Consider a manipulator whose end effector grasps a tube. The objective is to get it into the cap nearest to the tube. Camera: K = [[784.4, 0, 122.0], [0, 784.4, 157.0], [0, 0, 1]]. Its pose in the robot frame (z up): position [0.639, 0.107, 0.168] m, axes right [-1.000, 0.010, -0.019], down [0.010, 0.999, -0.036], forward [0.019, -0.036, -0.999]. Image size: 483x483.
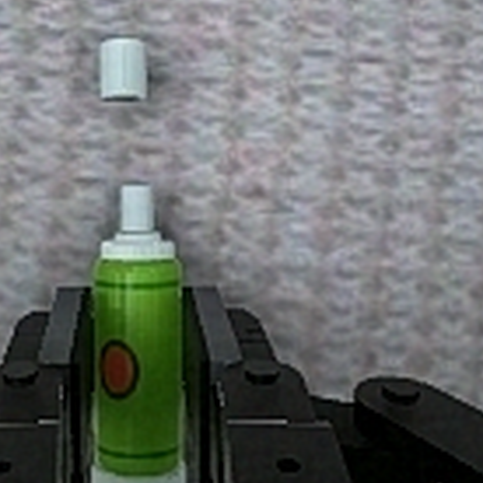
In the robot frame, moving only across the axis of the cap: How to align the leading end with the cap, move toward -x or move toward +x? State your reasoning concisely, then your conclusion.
Move to the right ≈ -2.6 mm, along [-1.00, 0.00, -0.01]
Move away from the viewer ≈ -1.6 mm, along [0.01, 0.00, -1.00]
x: -2.6 × -1.0 + -1.6 × 0.01 = 2.6 mm
=> +x

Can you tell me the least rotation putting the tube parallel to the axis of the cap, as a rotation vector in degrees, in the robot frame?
[0, 0, 0]

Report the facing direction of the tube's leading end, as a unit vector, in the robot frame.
[0.00, -1.00, 0.00]
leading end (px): [136, 186]
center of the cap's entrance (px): [123, 98]
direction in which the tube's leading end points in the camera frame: [-0.01, -1.00, 0.04]
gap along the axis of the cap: 17.7 mm
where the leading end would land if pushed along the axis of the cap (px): [135, 99]
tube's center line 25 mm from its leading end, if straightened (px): [138, 310]
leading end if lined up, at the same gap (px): [124, 186]
